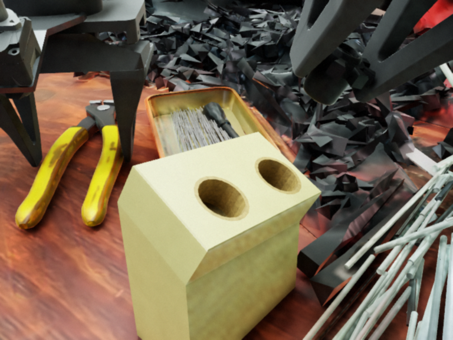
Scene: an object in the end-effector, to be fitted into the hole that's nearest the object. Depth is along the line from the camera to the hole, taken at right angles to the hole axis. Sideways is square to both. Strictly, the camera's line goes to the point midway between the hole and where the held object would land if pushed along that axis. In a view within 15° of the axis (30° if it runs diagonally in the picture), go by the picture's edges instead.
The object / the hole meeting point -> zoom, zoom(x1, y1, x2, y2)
zoom(210, 30, 410, 230)
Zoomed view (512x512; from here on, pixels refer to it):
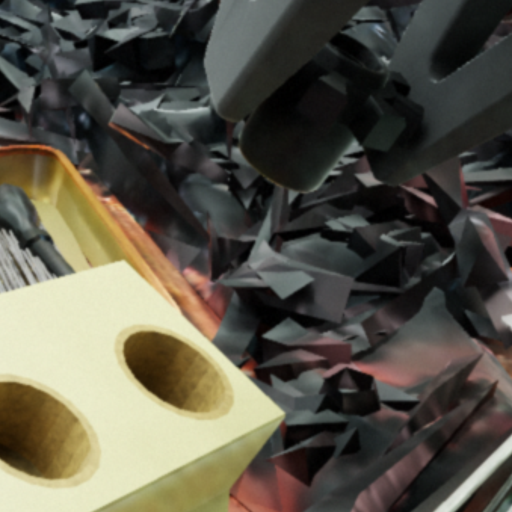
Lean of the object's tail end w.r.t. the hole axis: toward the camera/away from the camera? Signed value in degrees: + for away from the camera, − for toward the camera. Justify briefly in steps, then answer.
If it were straight, the object would be seen about 68° from end-on
It's seen about 69° from end-on
Its tail end leans 69 - 68 = 1° away from the camera, so its leading end points toward the camera
Answer: +1
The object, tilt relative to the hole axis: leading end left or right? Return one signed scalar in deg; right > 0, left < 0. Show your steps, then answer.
Leading end at (275, 166)
20 mm back along its center line: (354, 50)
If it were straight, that would be at (351, 49)
The difference has a component of 3.1 px right
At about 7.34 px/mm, that's 3.1 / 7.34 = 0.4 mm
Its tail end leans asin(0.4 / 20) = 1° that way, so its leading end points left
Answer: -1
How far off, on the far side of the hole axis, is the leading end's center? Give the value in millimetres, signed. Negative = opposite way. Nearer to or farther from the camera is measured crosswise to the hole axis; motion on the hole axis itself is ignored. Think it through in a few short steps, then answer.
Leading end at (275, 166), hole at (174, 370)
Gap along the axis ≈ 34.3 mm
Pushed straight in, it lands at (164, 335)
Its miss has a component of 24.1 px away from the camera
Scale that way ≈ 3.28 px/mm
Offset = 24.1 / 3.28 = 7.3 mm
Answer: +7.3
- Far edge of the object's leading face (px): (285, 152)
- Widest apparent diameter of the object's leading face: 94 px
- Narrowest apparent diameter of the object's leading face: 35 px
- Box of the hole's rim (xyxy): [123, 331, 225, 412]
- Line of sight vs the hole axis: 58°
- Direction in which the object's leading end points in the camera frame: [-0.43, 0.70, 0.56]
